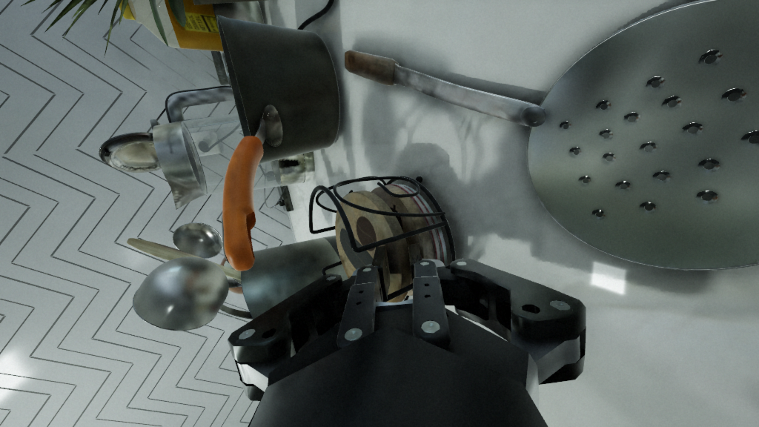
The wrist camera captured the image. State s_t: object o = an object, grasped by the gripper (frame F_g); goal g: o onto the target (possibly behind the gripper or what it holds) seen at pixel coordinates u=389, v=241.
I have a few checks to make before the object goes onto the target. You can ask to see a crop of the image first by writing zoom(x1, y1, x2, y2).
zoom(290, 150, 470, 330)
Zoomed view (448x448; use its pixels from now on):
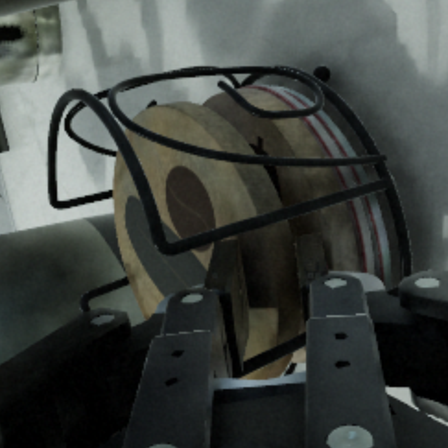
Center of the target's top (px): (248, 228)
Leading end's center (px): (203, 245)
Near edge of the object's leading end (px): (289, 217)
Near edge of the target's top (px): (319, 204)
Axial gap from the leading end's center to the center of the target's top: 18 mm
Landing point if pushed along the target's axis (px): (248, 230)
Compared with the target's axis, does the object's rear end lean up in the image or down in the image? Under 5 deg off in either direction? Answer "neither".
neither
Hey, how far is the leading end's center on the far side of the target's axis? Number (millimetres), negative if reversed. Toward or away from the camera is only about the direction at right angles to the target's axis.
0
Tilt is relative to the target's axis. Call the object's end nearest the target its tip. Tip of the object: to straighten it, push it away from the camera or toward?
Toward
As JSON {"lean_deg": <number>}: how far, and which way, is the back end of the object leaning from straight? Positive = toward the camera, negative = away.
{"lean_deg": 9}
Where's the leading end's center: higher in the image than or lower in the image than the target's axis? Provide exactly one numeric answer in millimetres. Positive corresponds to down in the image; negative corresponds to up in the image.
1
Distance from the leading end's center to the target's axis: 1 mm
